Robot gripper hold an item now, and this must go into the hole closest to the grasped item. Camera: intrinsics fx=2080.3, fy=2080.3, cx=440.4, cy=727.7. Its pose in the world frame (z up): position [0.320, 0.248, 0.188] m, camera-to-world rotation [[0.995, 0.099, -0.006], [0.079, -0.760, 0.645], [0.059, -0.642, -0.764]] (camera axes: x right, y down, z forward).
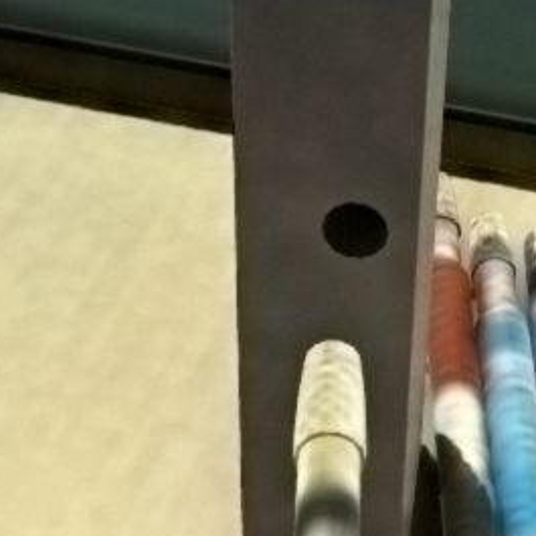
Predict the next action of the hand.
Swing the item's rear end 5° to the left and 4° away from the viewer, pivoting on its leading end. Shift the item 7.5 mm away from the viewer. Then push it straight in.

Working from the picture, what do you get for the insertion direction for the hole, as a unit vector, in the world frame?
[0.00, 1.00, 0.00]

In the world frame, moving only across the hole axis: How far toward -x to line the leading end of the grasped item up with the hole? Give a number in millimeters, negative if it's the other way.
0.9

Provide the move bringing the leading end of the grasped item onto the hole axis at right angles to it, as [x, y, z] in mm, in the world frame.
[-0.9, 0.0, -7.5]

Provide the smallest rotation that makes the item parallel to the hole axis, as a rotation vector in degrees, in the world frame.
[3, 0, -5]
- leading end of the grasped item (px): (333, 360)
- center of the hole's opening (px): (355, 230)
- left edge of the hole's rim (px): (321, 224)
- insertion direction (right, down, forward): [0.08, -0.76, 0.65]
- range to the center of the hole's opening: 23.6 cm
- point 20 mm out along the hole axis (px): (334, 347)
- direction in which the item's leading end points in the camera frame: [-0.01, -0.73, 0.69]
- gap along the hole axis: 31.0 mm
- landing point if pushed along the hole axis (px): (365, 174)
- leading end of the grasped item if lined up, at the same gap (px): (322, 417)
